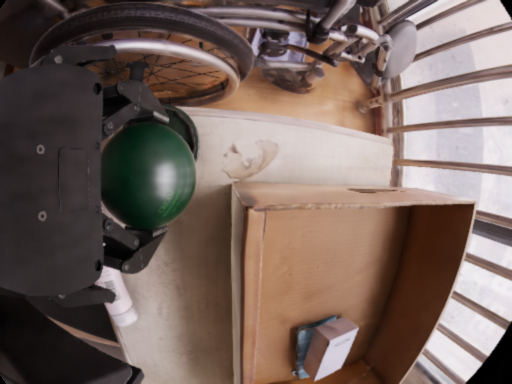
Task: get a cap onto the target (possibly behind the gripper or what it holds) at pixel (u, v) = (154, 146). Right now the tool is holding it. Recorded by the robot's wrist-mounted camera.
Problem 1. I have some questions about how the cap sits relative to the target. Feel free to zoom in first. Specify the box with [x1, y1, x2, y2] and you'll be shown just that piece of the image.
[50, 40, 310, 300]
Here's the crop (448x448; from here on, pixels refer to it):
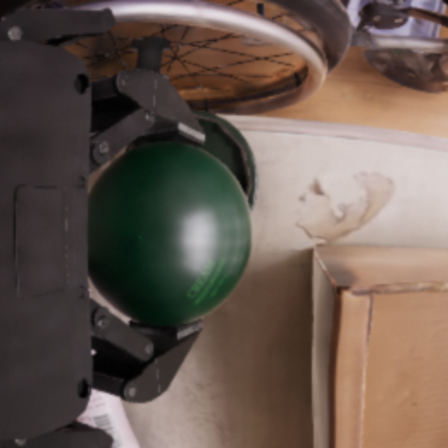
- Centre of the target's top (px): [179, 183]
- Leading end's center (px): [163, 234]
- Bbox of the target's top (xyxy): [116, 113, 249, 255]
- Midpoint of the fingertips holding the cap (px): [185, 231]
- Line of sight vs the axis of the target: 17 degrees
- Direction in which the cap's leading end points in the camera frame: [-0.22, -0.10, 0.97]

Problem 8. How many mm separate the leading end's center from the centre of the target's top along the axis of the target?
Hard to tell from this far: roughly 10 to 30 mm. A closer look would settle it.
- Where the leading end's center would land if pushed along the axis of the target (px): [181, 229]
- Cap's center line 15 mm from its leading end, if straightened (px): [151, 237]

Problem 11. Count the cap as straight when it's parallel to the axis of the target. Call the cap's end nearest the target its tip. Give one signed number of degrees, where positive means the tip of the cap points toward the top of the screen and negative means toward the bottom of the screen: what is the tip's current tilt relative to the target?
-3

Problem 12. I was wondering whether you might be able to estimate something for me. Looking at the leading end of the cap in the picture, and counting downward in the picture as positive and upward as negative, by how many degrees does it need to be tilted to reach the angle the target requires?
-3°
